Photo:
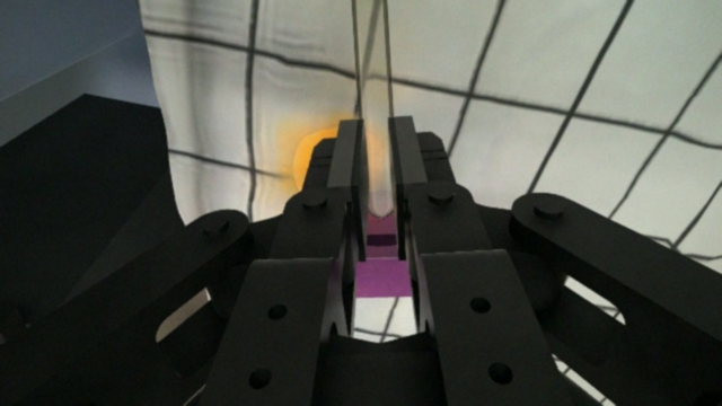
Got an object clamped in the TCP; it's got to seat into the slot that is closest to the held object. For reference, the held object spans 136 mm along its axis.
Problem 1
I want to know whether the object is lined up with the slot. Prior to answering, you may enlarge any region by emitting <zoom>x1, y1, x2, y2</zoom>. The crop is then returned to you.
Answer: <zoom>280, 80, 480, 280</zoom>
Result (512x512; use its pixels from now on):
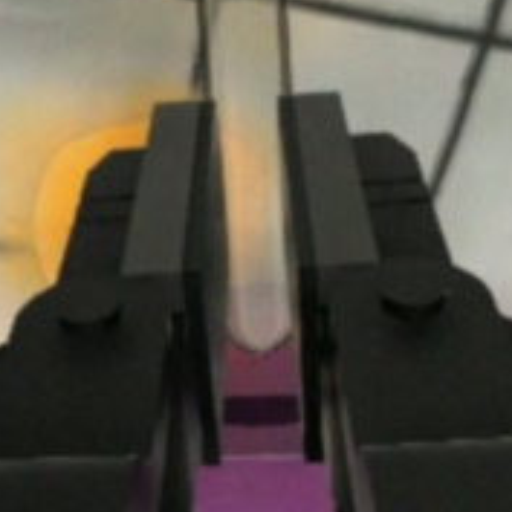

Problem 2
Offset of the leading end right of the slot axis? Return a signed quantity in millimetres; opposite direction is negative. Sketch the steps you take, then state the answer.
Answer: Leading end at (261, 353), slot at (263, 410)
Gap along the axis ≈ 14.2 mm
Pushed straight in, it lands at (265, 436)
Its miss has a component of 0.6 px right
Scale that way ≈ 7.34 px/mm
Offset = 0.6 / 7.34 = 0.1 mm
Answer: 0.1

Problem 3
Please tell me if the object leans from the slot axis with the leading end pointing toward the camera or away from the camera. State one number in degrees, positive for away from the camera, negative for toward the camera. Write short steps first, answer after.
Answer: If it were straight, the object would be seen about 52° from end-on
It's seen about 64° from end-on
Its back end leans 64 - 52 = 12° away from the camera, so its leading end points toward the camera
Answer: -12

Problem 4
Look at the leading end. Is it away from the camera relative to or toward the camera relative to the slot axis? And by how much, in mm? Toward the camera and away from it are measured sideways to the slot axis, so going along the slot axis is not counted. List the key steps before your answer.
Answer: Leading end at (261, 353), slot at (263, 410)
Gap along the axis ≈ 14.2 mm
Pushed straight in, it lands at (265, 436)
Its miss has a component of 25.9 px toward the camera
Scale that way ≈ 4.96 px/mm
Offset = 25.9 / 4.96 = 5.2 mm
Answer: toward, 5.2 mm
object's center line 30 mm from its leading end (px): (248, 118)
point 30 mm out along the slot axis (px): (254, 225)
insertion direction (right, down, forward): [0.07, 0.81, 0.59]
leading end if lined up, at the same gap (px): (259, 328)
